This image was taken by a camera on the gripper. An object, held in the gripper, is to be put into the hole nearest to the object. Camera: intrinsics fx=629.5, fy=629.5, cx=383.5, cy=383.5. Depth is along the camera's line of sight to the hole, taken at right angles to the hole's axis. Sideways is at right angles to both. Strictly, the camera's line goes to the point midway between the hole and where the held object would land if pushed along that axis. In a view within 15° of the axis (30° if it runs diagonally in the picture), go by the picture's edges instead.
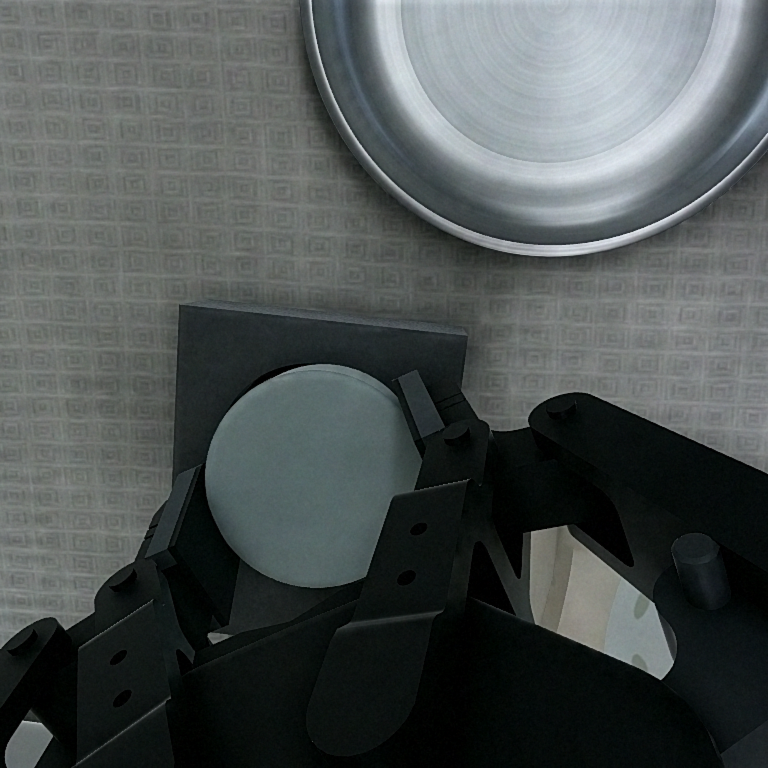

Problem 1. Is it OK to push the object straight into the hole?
Not yet. Swing the object's rear end 6° to the far side, pivoting on its leading end. Shift the object 3.7 mm left and 4.1 mm to the far side. Then slide it straight in.
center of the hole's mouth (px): [311, 457]
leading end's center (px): [324, 460]
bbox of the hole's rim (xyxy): [217, 364, 405, 546]
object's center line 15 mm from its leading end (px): [318, 474]
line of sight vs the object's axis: 14°
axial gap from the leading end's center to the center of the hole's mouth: 9.0 mm
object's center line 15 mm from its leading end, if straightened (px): [315, 479]
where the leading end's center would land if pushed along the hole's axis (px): [329, 451]
